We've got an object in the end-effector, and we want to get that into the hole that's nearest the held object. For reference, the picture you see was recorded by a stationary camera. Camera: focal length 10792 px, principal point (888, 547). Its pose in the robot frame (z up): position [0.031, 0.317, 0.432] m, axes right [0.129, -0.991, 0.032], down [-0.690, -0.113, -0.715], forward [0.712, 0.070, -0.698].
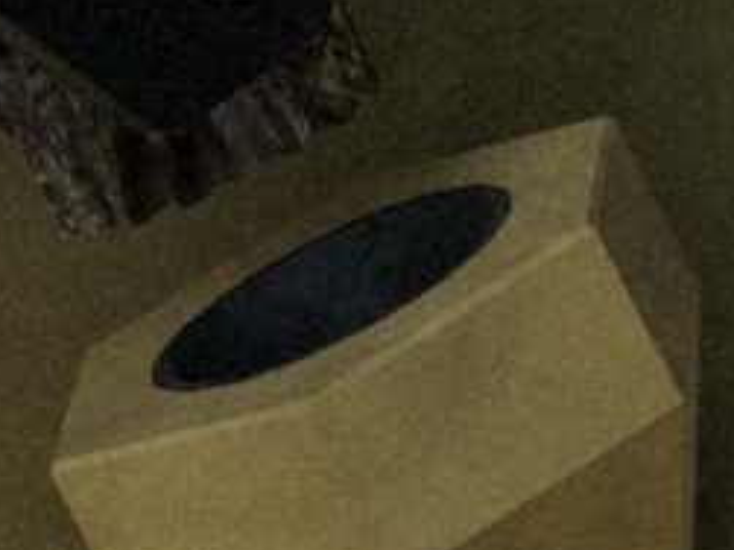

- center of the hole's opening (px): (331, 287)
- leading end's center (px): (222, 160)
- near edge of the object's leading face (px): (235, 186)
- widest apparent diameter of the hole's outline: 363 px
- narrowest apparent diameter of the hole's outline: 93 px
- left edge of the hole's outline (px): (168, 372)
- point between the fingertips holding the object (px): (173, 83)
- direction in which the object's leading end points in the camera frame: [0.42, 0.88, 0.22]
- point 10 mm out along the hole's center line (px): (255, 142)
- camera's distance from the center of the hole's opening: 64.0 cm
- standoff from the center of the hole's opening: 9 mm
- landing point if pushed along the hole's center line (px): (287, 285)
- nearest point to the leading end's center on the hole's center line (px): (265, 161)

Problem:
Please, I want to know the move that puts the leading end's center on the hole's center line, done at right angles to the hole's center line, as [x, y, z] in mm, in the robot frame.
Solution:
[-3.3, -3.2, 3.3]

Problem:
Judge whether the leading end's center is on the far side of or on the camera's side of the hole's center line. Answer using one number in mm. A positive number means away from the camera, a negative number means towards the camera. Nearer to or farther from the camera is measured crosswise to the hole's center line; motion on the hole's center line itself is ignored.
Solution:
5

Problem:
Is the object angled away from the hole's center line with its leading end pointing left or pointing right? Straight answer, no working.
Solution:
left

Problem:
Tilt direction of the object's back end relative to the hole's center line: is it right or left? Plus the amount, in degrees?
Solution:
right, 2 degrees

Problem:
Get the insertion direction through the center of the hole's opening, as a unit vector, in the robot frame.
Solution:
[-0.32, -0.50, -0.80]

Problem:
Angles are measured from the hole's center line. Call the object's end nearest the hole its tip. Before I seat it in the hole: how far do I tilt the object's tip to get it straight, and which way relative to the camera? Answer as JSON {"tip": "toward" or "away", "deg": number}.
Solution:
{"tip": "away", "deg": 5}

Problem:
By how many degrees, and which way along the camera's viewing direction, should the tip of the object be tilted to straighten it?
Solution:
5° away from the camera
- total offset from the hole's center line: 6 mm
